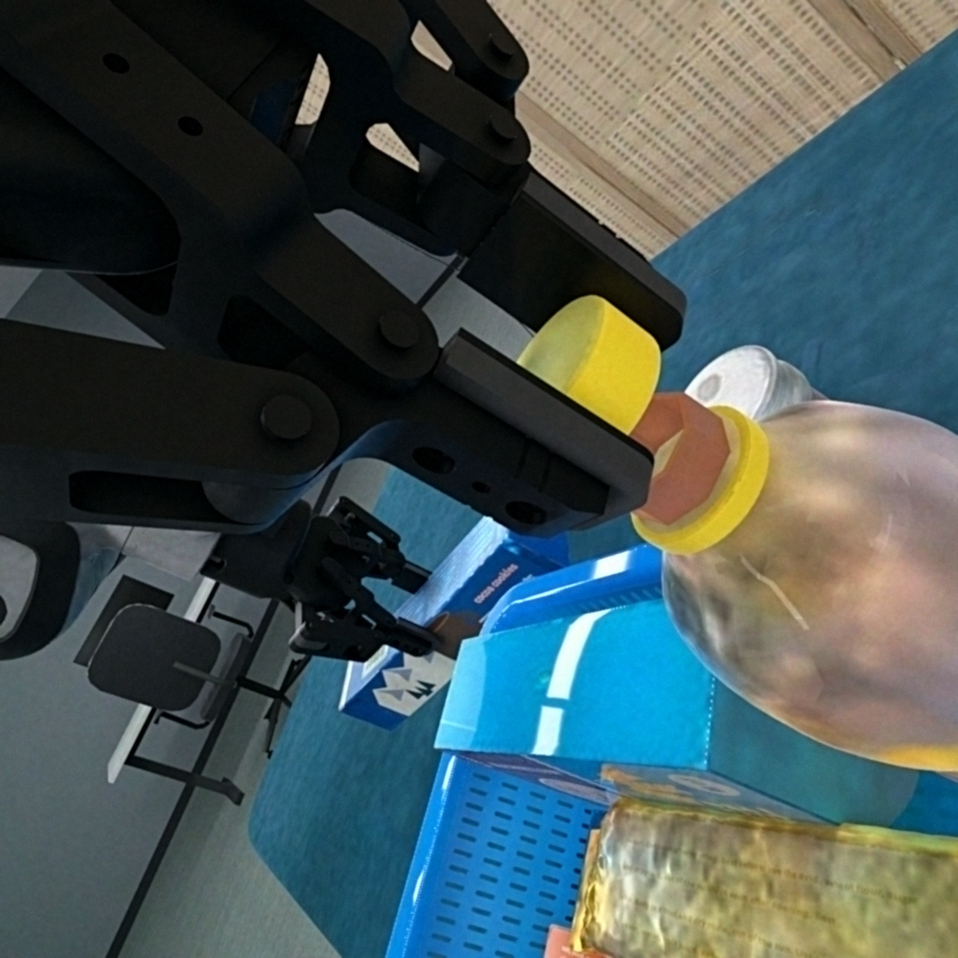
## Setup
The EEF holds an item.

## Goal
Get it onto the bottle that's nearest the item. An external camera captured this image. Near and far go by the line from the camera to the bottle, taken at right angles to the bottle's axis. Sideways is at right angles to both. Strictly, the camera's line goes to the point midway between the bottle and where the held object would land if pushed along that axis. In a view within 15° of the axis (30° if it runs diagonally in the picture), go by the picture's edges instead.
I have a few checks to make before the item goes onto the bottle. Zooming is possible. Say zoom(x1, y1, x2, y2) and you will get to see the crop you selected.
zoom(480, 330, 780, 630)
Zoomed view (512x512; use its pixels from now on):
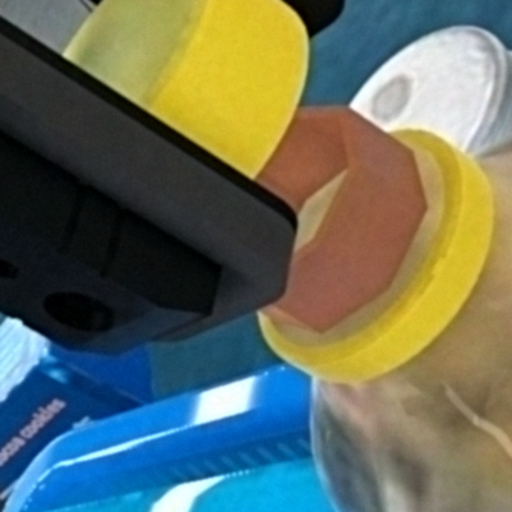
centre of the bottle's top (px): (276, 196)
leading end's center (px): (208, 133)
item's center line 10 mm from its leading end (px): (134, 82)
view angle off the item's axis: 64°
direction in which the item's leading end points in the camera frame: [0.81, 0.48, 0.34]
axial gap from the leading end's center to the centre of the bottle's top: 1.2 cm
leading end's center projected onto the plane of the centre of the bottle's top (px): (293, 188)
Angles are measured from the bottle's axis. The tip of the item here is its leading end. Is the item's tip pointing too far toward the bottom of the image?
Yes
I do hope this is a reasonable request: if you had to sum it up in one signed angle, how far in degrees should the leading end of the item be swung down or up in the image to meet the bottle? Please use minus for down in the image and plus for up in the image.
+2°
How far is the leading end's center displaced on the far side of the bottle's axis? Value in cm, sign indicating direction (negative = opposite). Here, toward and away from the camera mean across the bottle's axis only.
-0.2
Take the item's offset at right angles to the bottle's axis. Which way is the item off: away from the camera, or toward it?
toward
